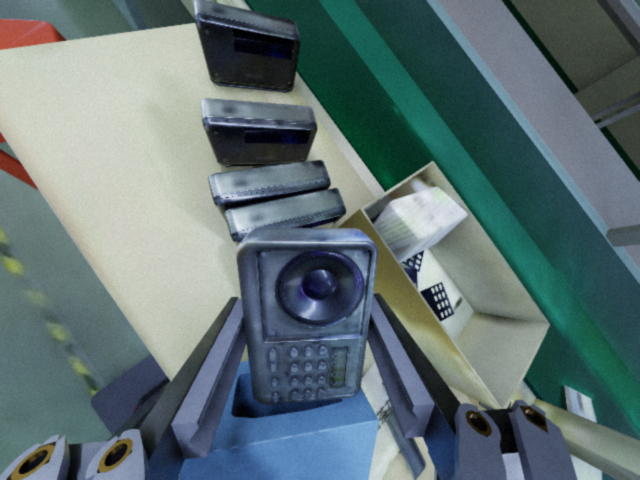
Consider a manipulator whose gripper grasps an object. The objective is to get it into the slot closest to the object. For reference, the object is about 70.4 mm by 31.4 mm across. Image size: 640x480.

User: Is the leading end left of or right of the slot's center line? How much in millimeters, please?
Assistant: Right, 12.1 mm

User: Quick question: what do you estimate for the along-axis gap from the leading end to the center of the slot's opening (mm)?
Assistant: 5.8 mm

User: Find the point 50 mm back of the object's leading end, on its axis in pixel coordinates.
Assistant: x=307, y=324

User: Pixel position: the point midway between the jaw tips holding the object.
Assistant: x=307, y=298

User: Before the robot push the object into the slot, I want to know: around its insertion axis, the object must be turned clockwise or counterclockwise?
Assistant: Counterclockwise

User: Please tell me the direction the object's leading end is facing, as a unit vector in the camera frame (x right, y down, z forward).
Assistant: [-0.03, 0.95, 0.30]

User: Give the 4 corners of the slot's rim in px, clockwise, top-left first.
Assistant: x=238, y=374, x=329, y=366, x=345, y=404, x=228, y=422

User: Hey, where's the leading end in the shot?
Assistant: x=307, y=381

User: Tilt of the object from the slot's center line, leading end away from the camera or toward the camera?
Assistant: Away

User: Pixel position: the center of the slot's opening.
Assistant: x=289, y=388

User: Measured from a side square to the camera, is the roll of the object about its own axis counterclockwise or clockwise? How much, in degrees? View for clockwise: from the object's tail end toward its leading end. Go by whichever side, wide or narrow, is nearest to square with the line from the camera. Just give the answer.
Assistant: Counterclockwise, 2 degrees

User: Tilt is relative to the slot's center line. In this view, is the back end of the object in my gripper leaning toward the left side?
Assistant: Yes

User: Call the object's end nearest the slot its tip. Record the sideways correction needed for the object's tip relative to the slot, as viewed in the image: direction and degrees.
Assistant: Left, 6°

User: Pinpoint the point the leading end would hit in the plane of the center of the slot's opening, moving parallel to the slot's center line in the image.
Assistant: x=306, y=389

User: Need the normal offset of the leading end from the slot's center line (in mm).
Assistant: 12.2 mm
